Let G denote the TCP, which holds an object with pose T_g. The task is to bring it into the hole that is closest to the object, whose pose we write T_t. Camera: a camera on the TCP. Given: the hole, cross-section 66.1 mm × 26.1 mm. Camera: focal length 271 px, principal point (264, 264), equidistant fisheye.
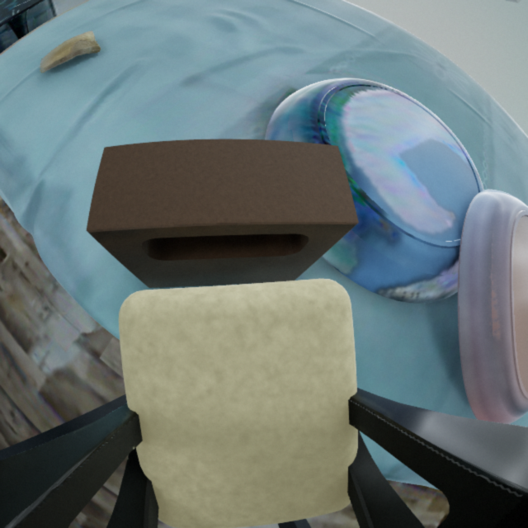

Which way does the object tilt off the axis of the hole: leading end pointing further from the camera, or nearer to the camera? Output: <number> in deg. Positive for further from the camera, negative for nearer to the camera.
-6

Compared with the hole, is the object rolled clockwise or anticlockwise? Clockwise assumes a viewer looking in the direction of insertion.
anticlockwise

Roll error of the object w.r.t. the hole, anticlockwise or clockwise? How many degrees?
anticlockwise, 3 degrees

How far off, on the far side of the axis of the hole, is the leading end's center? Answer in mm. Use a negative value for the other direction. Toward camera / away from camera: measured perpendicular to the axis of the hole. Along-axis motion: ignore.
-27.1

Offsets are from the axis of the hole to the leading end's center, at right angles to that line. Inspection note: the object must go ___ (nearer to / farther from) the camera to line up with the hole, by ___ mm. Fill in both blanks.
Farther from, 27.1 mm

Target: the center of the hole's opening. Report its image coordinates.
(225, 248)

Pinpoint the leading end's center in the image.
(233, 286)

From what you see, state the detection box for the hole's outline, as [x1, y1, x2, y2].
[135, 233, 315, 261]

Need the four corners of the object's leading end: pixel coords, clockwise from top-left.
(124, 288), (340, 275), (321, 282), (145, 294)

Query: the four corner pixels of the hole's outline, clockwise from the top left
(135, 239), (315, 233), (296, 255), (151, 261)

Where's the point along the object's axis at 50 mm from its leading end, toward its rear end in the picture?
(248, 451)

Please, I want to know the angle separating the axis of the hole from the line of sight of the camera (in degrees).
70 degrees

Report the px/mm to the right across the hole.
2.5

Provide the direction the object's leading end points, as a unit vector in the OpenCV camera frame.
[-0.08, -0.98, 0.18]

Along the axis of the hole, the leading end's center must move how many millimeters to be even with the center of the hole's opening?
21.5 mm

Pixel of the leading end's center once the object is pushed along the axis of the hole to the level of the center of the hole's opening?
(229, 217)
